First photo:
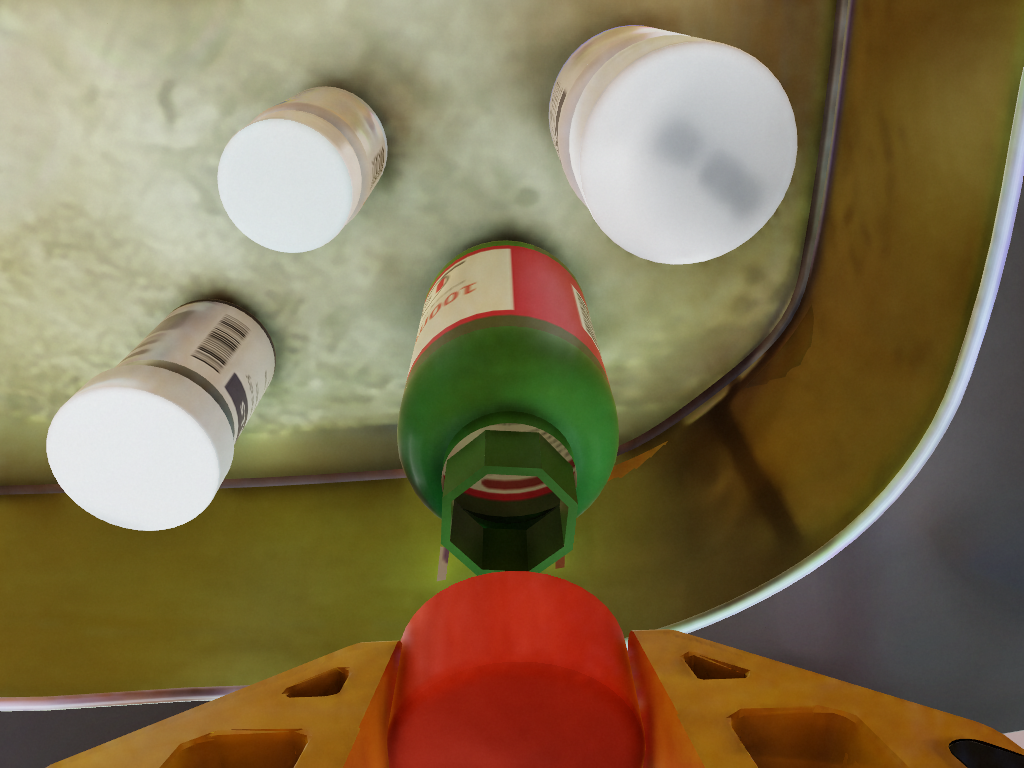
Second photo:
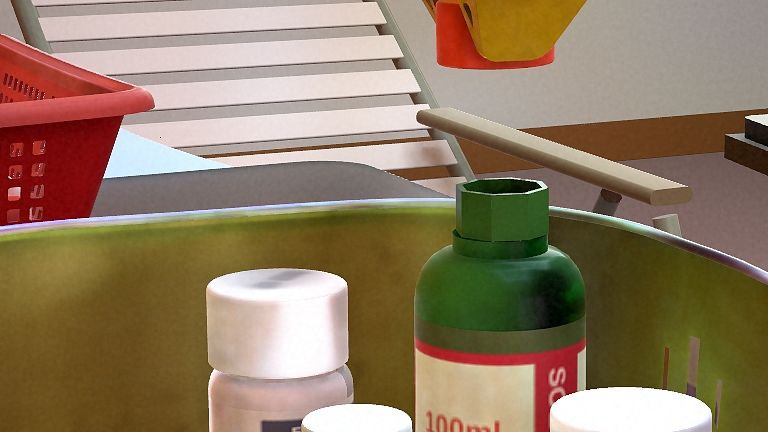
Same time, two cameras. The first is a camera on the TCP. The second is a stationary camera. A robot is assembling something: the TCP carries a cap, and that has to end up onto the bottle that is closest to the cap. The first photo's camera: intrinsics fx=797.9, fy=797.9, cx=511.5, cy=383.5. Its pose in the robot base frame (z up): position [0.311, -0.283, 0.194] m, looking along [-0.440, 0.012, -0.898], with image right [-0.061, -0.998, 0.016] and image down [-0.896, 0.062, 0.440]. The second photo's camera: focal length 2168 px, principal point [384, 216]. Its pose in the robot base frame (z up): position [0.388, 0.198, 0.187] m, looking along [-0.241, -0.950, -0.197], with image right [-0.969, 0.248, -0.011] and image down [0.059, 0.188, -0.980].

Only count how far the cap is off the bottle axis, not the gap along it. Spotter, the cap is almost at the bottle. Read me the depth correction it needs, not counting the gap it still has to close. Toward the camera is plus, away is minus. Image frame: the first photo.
-1.5 mm
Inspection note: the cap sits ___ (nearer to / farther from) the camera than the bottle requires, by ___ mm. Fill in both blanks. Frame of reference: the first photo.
Nearer to, 1.5 mm
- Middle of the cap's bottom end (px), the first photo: [512, 659]
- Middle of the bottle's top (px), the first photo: [507, 524]
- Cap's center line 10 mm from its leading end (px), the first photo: [514, 727]
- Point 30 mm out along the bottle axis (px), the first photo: [510, 674]
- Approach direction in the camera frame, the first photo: [-0.02, -0.44, 0.90]
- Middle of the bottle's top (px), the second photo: [502, 185]
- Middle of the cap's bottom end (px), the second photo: [495, 62]
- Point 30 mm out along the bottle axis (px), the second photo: [502, 58]
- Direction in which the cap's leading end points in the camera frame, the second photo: [0.02, 0.98, 0.19]
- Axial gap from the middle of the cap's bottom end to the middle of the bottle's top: 29.2 mm
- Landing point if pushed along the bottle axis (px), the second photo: [495, 186]
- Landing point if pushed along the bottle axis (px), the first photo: [509, 516]
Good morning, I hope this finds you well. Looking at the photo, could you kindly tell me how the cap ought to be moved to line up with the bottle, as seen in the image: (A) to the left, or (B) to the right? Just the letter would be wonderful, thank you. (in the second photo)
B
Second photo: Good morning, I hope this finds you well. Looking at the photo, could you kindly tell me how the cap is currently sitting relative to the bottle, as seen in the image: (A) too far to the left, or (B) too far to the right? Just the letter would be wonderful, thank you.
A
